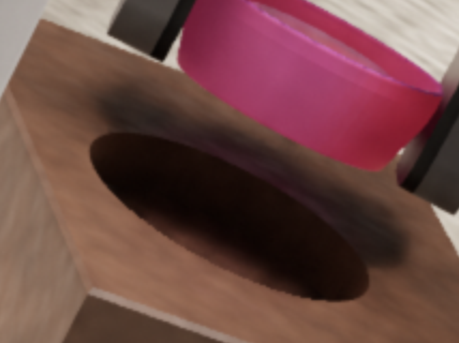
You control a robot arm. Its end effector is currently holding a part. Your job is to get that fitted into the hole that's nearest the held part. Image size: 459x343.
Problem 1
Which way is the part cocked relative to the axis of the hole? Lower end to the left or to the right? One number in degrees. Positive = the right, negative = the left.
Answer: 0
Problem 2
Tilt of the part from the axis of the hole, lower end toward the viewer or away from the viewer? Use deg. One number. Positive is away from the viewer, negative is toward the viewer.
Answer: -9
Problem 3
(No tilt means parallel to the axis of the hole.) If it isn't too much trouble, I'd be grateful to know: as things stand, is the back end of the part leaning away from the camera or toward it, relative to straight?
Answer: Away
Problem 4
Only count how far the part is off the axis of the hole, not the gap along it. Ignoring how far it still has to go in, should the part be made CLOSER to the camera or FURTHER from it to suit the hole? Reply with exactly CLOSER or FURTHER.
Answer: CLOSER
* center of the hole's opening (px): (230, 215)
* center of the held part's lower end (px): (278, 115)
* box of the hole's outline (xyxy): [90, 132, 369, 301]
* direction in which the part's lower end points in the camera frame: [-0.48, 0.87, 0.11]
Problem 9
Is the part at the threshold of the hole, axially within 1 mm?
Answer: no
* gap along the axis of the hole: 0.68 cm
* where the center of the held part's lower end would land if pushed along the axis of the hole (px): (250, 168)
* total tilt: 9 deg
